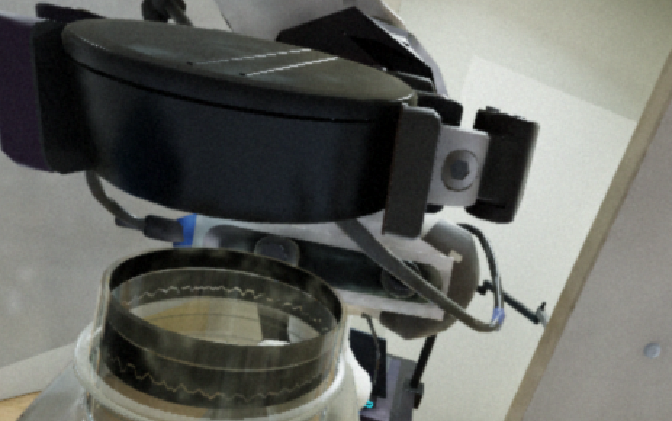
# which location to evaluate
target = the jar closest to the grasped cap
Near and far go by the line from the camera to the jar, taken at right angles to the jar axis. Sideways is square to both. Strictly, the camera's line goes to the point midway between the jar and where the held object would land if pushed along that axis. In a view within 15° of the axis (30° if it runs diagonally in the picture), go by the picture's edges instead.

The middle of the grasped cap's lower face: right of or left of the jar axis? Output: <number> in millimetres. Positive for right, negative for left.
0.6

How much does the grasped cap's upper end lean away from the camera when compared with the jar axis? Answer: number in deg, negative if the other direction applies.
-7

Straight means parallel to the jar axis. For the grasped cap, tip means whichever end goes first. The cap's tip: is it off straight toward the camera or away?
Away, by 7°.

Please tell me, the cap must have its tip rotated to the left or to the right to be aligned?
To the left.

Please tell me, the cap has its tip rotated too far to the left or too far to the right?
Too far to the right.

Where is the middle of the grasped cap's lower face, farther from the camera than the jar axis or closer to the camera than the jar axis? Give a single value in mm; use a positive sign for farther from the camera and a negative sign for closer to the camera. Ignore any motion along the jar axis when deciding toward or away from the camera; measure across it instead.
-2.8

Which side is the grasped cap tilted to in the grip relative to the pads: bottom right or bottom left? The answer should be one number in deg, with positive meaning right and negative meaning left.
0

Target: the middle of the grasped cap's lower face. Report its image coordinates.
(264, 165)

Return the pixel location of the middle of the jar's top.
(238, 290)

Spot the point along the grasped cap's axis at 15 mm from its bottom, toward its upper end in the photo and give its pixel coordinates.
(263, 83)

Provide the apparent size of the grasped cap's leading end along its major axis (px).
316 px

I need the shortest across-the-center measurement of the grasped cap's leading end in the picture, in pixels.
96 px

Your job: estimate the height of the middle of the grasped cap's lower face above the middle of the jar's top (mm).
29.0 mm

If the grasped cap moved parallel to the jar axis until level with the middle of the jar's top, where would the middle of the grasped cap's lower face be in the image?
(240, 295)

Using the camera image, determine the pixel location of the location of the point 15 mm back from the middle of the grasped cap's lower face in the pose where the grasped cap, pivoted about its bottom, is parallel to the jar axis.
(278, 86)
